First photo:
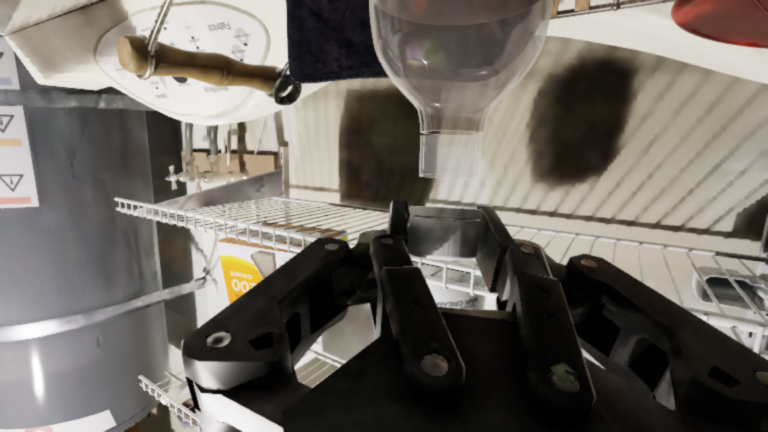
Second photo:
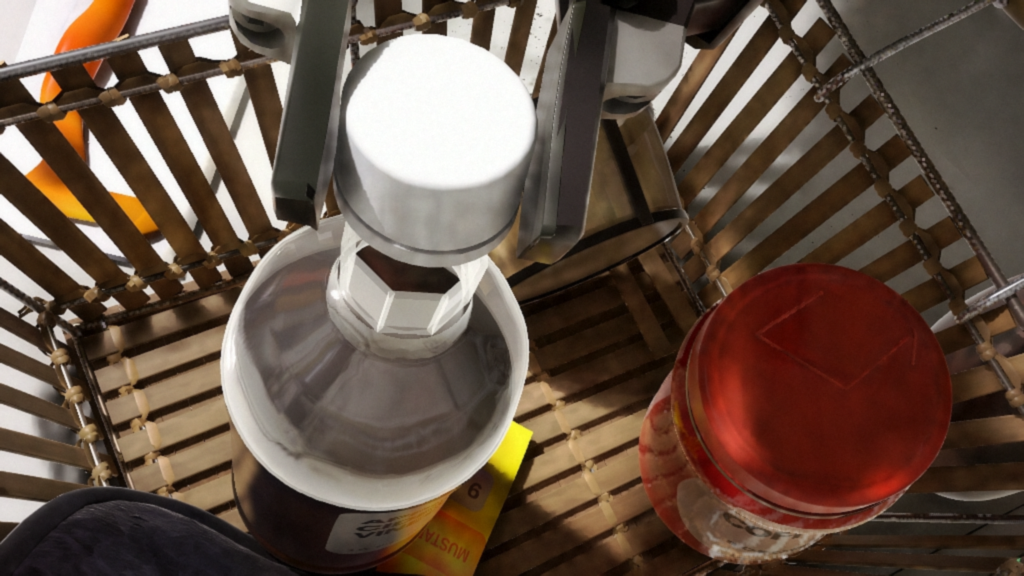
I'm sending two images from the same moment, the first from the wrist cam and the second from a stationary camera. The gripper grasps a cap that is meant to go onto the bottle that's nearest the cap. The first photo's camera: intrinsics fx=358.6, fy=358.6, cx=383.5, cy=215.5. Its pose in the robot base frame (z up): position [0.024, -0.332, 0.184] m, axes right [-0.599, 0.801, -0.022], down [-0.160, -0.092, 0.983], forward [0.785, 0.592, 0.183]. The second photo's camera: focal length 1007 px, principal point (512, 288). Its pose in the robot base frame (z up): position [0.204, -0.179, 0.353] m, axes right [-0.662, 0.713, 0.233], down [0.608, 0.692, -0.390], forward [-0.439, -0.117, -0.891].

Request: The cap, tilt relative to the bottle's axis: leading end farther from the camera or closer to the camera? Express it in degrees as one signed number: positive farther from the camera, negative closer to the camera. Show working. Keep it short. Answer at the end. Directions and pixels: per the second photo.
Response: If it were straight, the cap would be seen about 30° from end-on
It's seen about 38° from end-on
Its back end leans 38 - 30 = 8° farther from the camera, so its leading end points closer to the camera
=> -8
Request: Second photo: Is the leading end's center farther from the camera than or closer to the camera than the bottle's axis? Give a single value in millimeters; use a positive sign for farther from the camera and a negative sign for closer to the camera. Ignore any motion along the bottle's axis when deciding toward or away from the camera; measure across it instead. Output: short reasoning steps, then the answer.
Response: The second photo: leading end at (426, 187), bottle at (419, 235)
The first photo: leading end at (445, 207), bottle at (448, 176)
Let g be the gap along the axis, d the offset away from the second photo's camera, and s the offset to the right in the second photo
s ≈ -1.5 mm
In the second photo it looks 8.0 mm out along the axis: 0.46 g + 0.89 d + 0.01 s = 8.0
In the first photo it looks 13.3 mm out along the axis: 1.0 g + 0.07 d - 0.02 s = 13.3
Solving: g = 13.1 mm, d = 2.2 mm
=> 2.2
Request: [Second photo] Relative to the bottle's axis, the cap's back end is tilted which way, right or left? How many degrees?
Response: 3° left
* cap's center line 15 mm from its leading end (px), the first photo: (443, 242)
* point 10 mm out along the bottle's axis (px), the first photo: (447, 199)
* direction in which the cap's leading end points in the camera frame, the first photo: [0.05, -1.00, -0.04]
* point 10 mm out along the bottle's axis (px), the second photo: (428, 209)
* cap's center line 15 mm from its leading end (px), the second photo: (441, 128)
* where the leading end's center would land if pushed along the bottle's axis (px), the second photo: (414, 222)
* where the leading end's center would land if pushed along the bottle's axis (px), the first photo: (446, 176)
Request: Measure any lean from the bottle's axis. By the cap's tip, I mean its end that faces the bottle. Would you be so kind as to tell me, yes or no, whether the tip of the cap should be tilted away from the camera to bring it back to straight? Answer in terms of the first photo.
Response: No
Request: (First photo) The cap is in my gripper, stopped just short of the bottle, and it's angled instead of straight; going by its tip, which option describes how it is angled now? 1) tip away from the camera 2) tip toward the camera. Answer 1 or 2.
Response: 1
